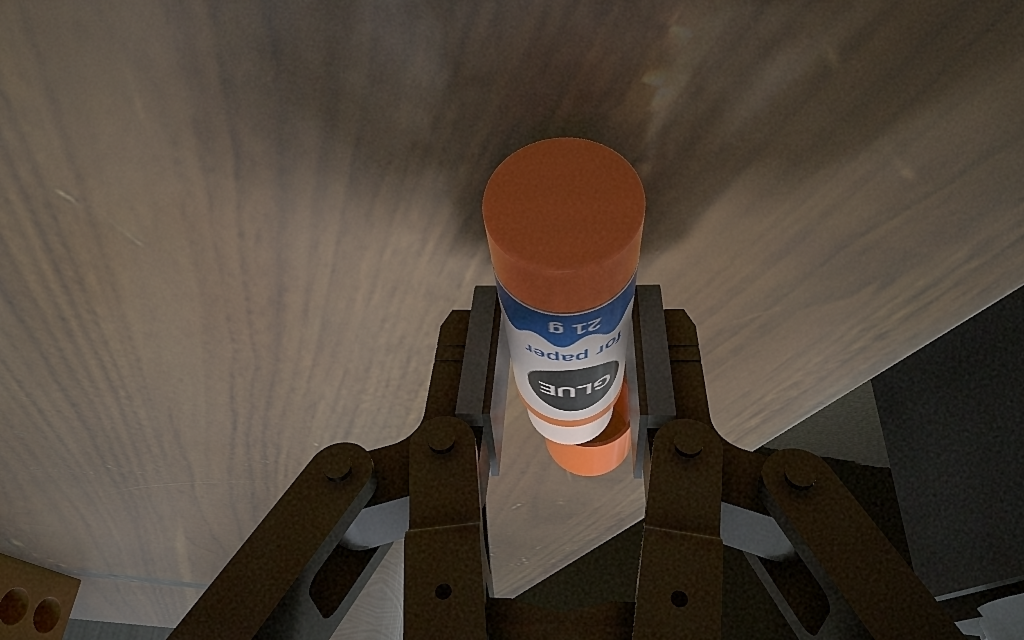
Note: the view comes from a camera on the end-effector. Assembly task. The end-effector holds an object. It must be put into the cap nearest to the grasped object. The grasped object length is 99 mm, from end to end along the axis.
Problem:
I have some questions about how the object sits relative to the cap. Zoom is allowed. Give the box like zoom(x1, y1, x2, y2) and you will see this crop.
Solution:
zoom(350, 160, 700, 510)
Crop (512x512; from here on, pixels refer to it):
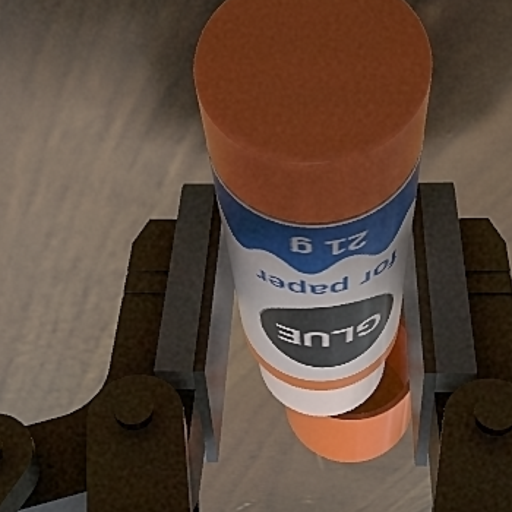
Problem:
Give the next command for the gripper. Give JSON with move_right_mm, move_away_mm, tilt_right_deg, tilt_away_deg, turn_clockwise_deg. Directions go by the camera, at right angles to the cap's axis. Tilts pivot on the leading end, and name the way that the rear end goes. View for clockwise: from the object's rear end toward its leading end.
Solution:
{"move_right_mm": 5.5, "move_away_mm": 2.2, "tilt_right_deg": 0, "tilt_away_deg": 5, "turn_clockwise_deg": 0}
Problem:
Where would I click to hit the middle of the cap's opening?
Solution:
(349, 355)
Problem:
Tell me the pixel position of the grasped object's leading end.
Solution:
(321, 355)
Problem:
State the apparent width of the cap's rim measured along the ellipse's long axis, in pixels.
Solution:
127 px
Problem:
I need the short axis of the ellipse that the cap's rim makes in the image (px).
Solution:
112 px
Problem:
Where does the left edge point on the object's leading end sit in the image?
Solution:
(258, 355)
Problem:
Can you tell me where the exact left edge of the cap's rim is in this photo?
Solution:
(286, 354)
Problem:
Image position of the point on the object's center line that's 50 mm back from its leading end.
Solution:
(317, 243)
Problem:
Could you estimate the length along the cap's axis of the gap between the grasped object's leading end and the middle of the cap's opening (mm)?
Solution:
4.2 mm
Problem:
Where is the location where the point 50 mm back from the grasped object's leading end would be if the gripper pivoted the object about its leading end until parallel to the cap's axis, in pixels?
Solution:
(317, 219)
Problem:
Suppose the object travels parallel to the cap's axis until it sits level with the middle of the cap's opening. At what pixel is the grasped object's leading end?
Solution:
(321, 364)
